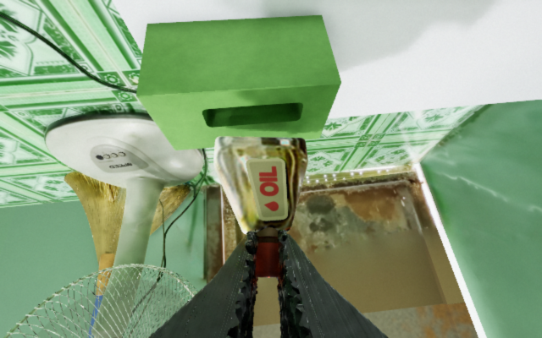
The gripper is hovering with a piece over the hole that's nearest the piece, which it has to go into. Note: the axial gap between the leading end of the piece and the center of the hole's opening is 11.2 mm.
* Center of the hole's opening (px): (253, 115)
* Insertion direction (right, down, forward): [-0.11, -0.91, 0.40]
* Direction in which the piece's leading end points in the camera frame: [-0.09, -0.91, 0.41]
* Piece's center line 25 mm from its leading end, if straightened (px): (265, 190)
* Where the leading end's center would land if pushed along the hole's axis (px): (258, 121)
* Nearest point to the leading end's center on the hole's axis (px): (255, 135)
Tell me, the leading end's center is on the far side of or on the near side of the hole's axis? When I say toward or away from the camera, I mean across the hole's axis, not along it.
Far side
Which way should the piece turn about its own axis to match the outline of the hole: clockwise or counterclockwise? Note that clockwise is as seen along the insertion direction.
Counterclockwise
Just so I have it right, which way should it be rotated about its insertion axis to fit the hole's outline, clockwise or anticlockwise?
Anticlockwise
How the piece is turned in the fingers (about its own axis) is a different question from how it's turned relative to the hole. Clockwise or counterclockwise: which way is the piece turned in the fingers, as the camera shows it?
clockwise
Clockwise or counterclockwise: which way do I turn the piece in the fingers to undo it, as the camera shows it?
counterclockwise
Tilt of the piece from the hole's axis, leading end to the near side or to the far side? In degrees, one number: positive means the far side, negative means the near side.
0.6
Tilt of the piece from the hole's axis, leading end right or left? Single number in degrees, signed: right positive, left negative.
0.8
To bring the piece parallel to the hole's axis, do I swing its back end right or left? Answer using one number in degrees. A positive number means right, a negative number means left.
0.8
